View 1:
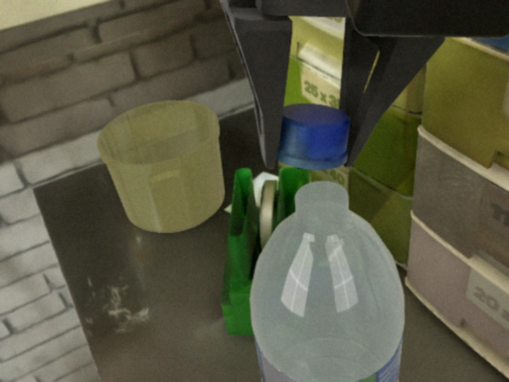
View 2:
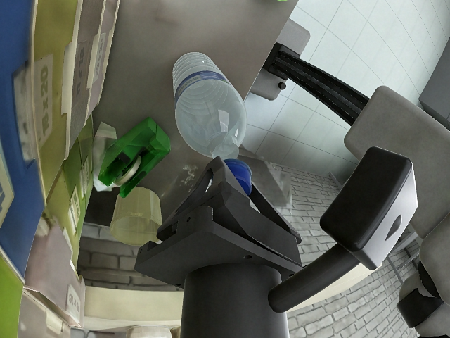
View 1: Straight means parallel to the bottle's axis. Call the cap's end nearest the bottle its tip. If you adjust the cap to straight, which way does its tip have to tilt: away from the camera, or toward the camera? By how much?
Away from the camera, 13 degrees
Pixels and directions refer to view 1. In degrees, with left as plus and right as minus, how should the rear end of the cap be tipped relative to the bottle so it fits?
+9°
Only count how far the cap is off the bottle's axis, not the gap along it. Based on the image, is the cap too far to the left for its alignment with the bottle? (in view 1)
Yes
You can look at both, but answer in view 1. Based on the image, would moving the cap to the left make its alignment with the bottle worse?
Yes
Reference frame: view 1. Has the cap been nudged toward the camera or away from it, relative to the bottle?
Away from it
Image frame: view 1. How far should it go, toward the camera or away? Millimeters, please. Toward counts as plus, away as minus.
+3.5 mm
